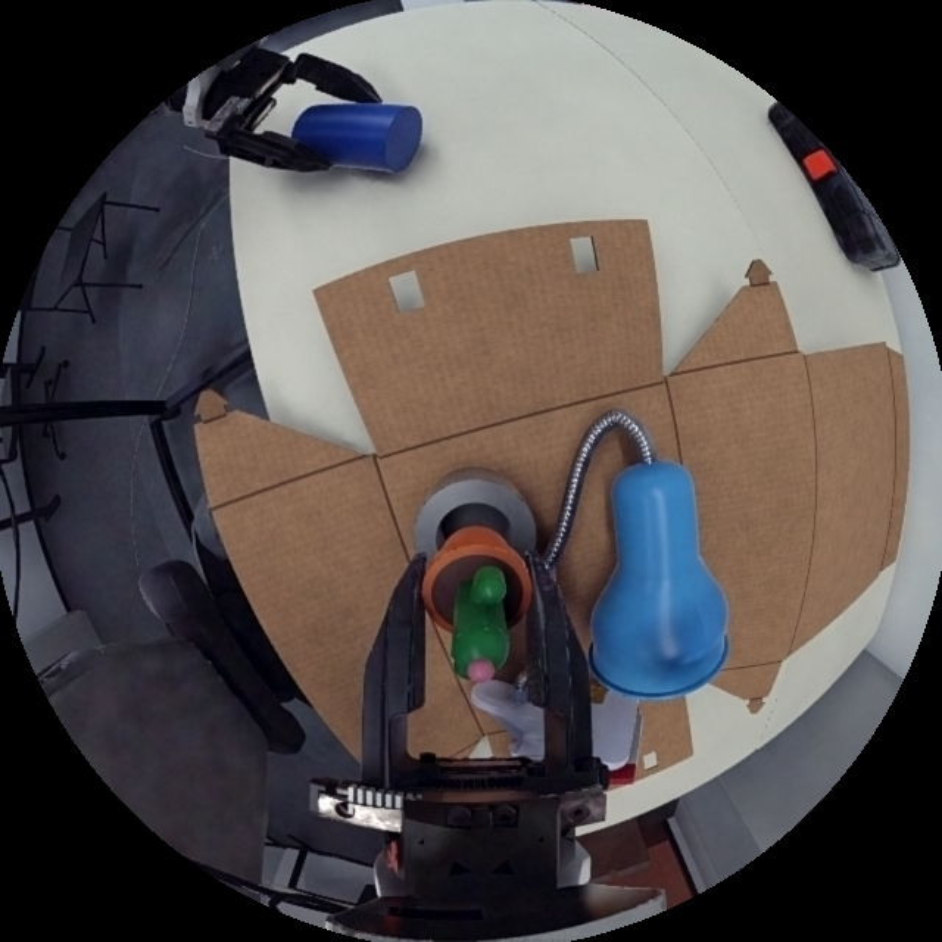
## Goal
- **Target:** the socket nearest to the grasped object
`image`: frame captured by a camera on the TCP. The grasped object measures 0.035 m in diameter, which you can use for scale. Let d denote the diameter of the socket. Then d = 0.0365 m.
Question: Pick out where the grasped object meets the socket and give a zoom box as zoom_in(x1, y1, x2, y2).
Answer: zoom_in(330, 460, 600, 730)
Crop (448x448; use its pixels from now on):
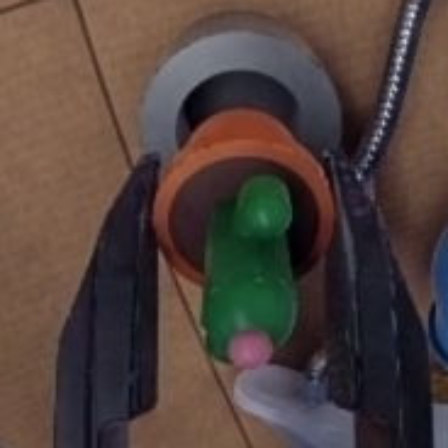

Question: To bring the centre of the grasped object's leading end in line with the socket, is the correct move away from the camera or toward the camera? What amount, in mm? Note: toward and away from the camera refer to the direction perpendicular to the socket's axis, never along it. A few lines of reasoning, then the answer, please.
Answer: Leading end at (241, 162), socket at (240, 132)
Gap along the axis ≈ 23.8 mm
Pushed straight in, it lands at (240, 127)
Its miss has a component of 5.4 px toward the camera
Scale that way ≈ 3.35 px/mm
Offset = 5.4 / 3.35 = 1.6 mm
Final answer: 1.6 mm away

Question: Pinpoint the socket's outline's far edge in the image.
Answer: (242, 191)

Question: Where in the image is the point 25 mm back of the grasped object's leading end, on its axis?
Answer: (243, 214)

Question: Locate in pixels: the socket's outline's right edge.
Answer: (305, 129)

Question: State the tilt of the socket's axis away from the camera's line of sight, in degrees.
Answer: 21

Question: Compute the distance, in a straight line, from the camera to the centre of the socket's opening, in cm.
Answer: 15.4 cm
